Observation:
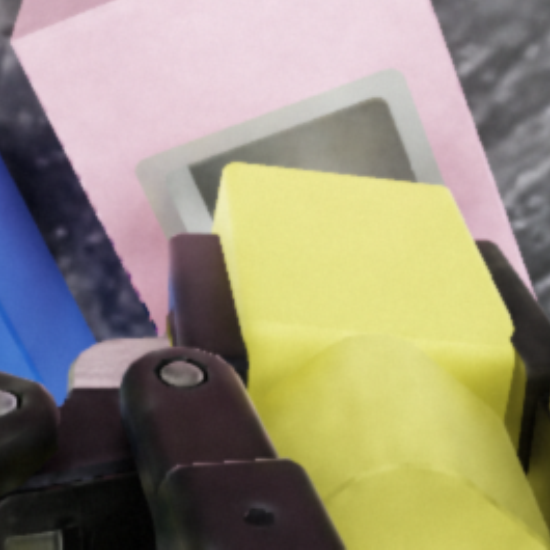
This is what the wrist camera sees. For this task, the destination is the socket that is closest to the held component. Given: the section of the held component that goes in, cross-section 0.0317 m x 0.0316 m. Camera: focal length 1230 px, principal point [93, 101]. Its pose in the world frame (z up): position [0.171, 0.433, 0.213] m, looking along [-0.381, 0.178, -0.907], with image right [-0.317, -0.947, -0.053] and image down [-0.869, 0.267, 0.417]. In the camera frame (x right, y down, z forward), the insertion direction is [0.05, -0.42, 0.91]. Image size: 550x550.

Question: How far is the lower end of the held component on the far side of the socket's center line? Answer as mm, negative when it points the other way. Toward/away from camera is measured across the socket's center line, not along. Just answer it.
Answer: -3.5

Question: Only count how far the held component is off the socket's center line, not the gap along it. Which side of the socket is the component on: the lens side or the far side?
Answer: the lens side

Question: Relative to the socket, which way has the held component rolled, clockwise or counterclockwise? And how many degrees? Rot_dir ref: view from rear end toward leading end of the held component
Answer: 31° clockwise

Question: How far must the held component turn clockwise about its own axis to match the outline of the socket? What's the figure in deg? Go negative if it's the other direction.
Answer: -31

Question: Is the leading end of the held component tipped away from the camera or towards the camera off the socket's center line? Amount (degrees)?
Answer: 1° towards

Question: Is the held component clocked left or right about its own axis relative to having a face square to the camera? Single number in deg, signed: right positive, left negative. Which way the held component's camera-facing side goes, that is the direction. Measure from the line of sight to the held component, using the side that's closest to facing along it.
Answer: 23

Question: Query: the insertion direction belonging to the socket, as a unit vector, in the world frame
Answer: [0.00, 0.00, -1.00]

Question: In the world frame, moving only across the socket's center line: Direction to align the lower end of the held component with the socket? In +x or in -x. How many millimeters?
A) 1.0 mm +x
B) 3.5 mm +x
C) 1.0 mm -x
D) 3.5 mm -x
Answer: D

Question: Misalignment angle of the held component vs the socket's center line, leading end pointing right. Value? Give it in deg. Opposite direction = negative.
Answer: -1

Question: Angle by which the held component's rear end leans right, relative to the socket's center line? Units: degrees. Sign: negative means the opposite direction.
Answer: 1

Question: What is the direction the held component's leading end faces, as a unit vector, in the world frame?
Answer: [0.02, 0.02, -1.00]

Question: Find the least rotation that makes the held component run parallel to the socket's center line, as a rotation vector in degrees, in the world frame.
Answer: [-1, 1, 0]
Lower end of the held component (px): [316, 270]
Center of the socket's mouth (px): [310, 229]
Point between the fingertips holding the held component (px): [325, 299]
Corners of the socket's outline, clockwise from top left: [160, 174], [383, 93], [456, 282], [244, 351]
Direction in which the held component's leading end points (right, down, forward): [0.02, -0.43, 0.90]
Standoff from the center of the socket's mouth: 17.0 mm
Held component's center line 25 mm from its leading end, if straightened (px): [339, 379]
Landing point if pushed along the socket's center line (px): [304, 210]
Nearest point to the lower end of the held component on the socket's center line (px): [323, 290]
